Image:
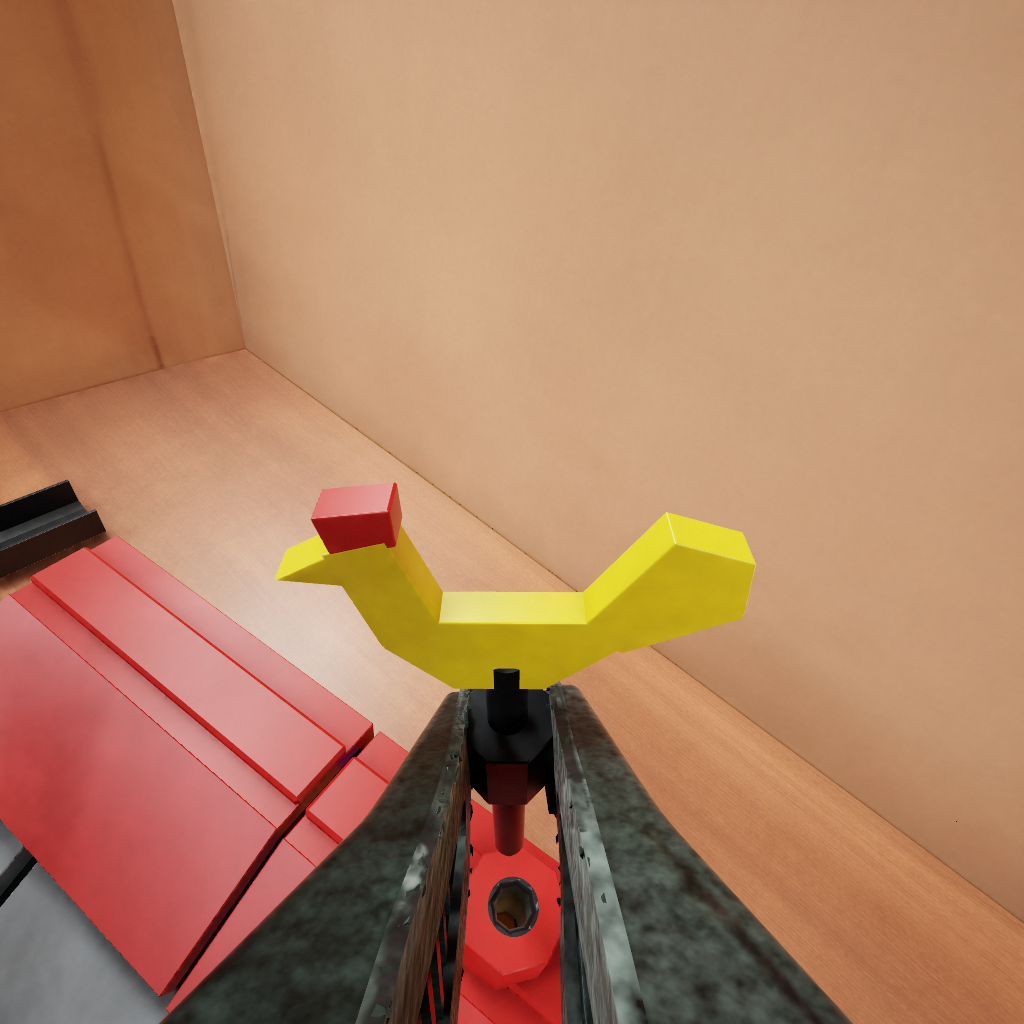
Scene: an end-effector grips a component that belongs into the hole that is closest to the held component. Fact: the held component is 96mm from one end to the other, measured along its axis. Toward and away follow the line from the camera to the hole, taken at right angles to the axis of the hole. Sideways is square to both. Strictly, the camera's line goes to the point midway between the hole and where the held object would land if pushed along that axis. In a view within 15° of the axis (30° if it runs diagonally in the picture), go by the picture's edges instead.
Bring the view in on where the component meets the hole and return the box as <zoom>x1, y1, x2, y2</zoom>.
<zoom>440, 750, 640, 950</zoom>
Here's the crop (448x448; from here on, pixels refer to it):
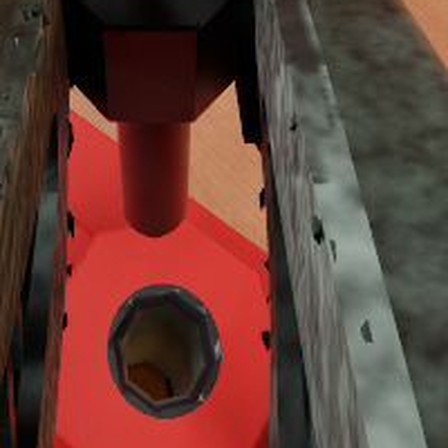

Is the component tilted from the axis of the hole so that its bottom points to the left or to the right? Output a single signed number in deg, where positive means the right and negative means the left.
6.9

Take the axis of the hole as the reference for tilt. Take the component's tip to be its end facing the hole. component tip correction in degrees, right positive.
-6.9

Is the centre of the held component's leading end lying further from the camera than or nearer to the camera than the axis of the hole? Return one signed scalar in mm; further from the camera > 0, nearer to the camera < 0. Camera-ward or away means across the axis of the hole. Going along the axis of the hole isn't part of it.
5

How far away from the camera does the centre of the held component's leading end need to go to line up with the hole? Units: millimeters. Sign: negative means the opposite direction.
-5
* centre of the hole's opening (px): (164, 349)
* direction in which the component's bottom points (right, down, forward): [0.00, 0.75, 0.66]
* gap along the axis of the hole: 12 mm
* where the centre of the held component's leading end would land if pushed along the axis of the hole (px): (140, 265)
